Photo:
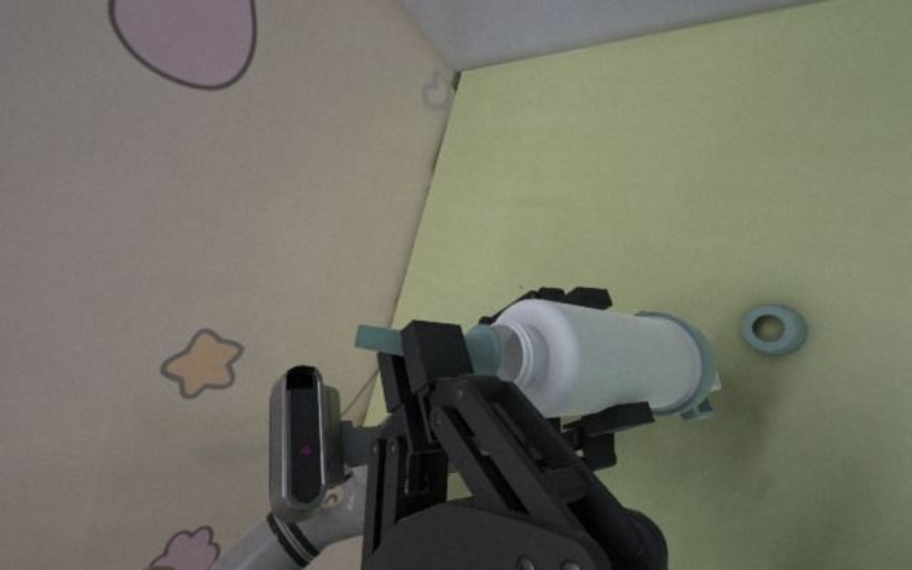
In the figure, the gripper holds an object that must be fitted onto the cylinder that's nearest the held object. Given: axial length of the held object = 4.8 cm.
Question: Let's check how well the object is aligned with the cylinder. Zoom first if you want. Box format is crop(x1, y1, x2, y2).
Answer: crop(290, 230, 550, 490)
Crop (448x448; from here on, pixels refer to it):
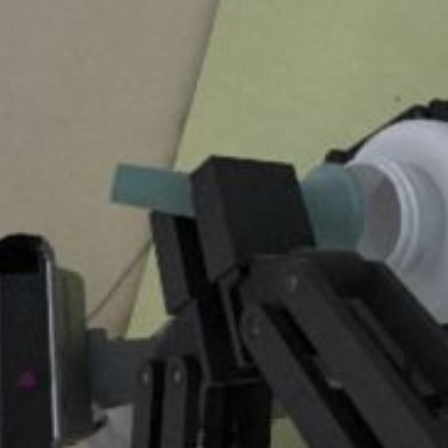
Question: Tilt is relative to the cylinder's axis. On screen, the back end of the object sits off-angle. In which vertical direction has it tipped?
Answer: Up
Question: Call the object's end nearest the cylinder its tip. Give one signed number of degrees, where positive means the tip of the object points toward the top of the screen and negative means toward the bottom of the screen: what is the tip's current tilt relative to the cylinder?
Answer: -4
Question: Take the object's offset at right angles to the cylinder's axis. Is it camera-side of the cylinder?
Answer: No.
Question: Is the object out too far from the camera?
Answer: Yes
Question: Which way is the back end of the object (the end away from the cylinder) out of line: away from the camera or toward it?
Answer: Away from the camera
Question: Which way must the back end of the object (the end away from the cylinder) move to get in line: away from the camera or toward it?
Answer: Toward it
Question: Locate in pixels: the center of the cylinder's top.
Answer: [359, 217]
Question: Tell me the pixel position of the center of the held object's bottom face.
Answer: [327, 216]
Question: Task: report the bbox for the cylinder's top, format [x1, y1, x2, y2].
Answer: [318, 156, 406, 279]
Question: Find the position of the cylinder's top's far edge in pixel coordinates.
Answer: [318, 214]
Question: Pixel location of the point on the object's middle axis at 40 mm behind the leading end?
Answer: [149, 187]
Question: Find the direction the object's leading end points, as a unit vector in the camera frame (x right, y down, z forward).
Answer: [0.79, 0.22, 0.58]
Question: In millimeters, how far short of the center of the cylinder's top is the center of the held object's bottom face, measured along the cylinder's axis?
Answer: 2 mm
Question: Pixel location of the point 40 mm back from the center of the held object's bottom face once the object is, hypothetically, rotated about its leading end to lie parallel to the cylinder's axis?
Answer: [153, 206]
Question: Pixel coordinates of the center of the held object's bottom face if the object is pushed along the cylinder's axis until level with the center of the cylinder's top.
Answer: [333, 217]
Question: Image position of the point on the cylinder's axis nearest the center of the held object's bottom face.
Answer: [353, 216]
